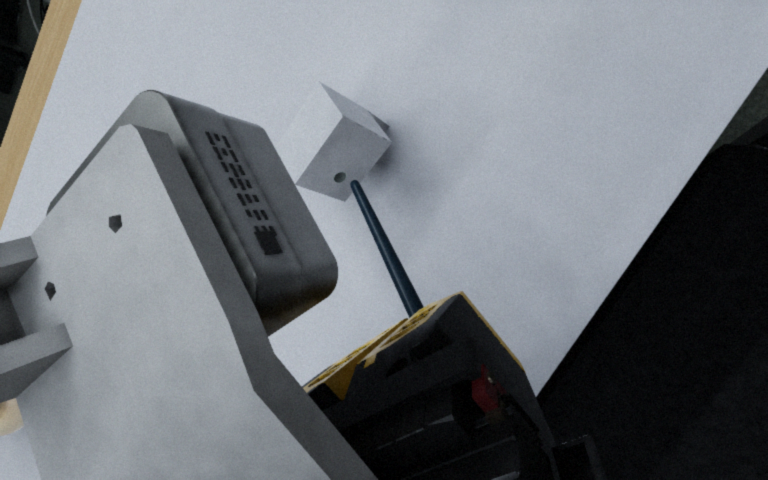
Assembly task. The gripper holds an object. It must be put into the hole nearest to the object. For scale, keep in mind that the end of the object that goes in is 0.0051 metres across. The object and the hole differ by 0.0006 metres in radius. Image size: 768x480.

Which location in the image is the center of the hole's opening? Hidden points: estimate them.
[340, 177]
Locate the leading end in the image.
[353, 181]
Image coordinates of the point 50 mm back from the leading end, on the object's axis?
[398, 274]
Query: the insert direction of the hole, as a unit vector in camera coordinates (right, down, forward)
[-0.43, -0.70, 0.57]
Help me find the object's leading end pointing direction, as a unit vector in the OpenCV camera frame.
[-0.41, -0.84, 0.36]
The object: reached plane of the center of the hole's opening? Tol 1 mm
No
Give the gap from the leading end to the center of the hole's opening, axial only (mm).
9 mm
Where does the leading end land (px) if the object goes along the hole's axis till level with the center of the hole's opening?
[345, 169]
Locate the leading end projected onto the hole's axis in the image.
[347, 189]
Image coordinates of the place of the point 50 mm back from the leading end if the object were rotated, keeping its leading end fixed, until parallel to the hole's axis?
[401, 259]
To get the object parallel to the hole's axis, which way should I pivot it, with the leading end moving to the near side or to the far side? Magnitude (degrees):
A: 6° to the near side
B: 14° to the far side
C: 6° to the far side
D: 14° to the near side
B
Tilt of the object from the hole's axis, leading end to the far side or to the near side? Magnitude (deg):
Near side, 14°
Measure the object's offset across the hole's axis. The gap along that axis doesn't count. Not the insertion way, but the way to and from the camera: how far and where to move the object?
3 mm farther from the camera
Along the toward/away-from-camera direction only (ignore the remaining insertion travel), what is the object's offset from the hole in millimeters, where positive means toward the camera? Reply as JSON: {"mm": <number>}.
{"mm": 3}
